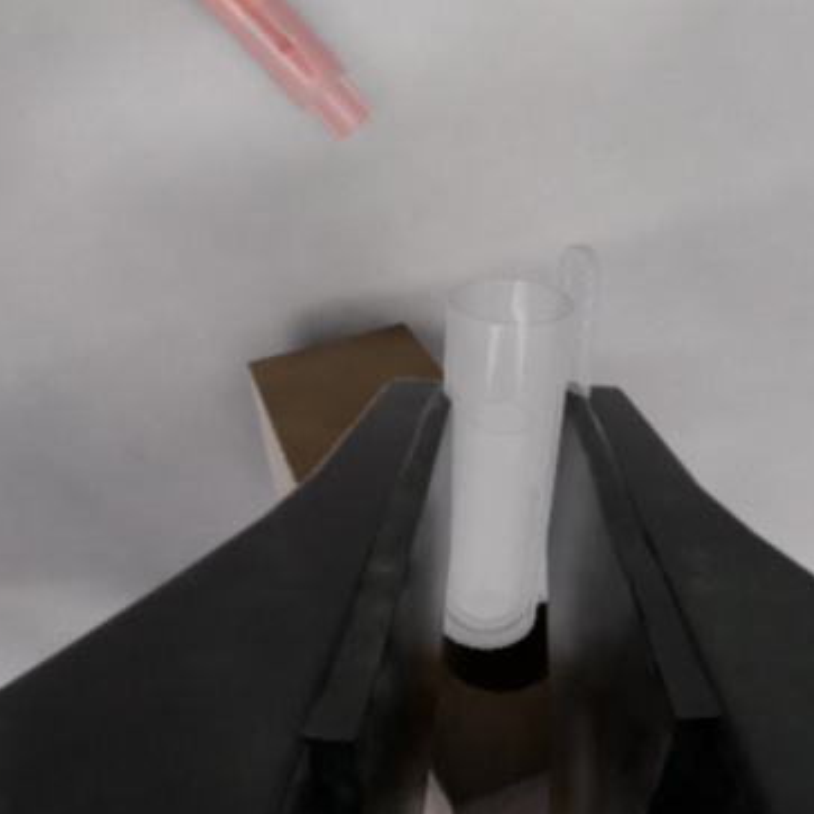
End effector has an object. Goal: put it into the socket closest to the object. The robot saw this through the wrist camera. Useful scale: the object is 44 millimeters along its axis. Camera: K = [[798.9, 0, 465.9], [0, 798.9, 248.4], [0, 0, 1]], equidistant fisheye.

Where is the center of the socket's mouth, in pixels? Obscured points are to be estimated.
[516, 633]
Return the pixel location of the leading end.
[497, 610]
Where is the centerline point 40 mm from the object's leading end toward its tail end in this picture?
[527, 292]
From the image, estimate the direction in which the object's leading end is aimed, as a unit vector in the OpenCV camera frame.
[-0.05, 0.95, 0.31]
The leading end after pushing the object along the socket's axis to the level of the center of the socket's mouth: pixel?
[497, 618]
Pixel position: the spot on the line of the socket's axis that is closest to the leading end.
[516, 625]
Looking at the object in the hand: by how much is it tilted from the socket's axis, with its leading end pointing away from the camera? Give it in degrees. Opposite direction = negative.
-8
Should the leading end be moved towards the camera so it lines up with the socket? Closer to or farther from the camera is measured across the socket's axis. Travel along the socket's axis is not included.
yes
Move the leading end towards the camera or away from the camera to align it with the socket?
towards
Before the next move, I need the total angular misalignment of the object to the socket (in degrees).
10°
